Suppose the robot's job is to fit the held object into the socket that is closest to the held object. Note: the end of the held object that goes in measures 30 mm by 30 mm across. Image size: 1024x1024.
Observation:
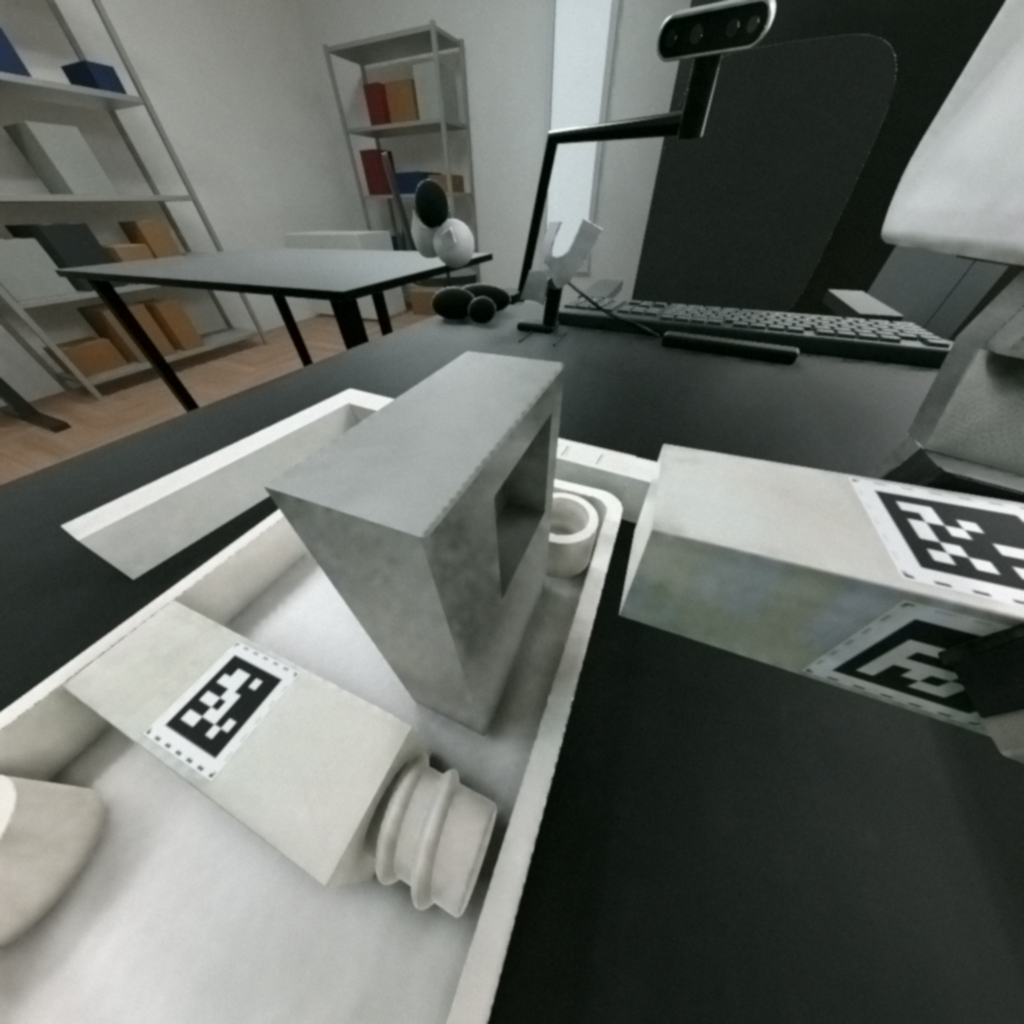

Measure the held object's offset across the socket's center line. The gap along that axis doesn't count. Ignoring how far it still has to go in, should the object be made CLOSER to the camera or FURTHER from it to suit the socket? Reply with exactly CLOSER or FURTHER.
CLOSER
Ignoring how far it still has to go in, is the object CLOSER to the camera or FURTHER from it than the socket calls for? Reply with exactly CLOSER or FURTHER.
FURTHER
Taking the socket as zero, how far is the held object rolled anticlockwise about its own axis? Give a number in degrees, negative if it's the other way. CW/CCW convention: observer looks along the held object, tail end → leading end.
0
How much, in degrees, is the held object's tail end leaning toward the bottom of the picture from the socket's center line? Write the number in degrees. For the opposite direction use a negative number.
-1
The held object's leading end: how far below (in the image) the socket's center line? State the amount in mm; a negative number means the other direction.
-1
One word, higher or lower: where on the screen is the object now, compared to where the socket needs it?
higher
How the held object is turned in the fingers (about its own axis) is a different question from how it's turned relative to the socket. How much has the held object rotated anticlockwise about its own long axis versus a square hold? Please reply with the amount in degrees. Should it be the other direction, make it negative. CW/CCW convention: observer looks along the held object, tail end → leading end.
1
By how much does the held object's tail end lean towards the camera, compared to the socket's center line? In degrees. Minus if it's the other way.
1
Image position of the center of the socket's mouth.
[526, 506]
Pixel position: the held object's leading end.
[641, 529]
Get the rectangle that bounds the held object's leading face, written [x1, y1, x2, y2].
[618, 443, 663, 616]
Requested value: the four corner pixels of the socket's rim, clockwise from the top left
[551, 412], [544, 512], [501, 600], [494, 496]
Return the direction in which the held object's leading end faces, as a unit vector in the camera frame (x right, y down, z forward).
[-0.92, -0.24, 0.30]
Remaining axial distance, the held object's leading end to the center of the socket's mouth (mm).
27 mm
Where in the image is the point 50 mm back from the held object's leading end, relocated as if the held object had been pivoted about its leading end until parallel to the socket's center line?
[910, 599]
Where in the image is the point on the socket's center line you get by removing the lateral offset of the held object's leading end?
[641, 536]
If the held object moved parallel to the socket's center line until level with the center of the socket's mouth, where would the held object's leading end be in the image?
[532, 501]
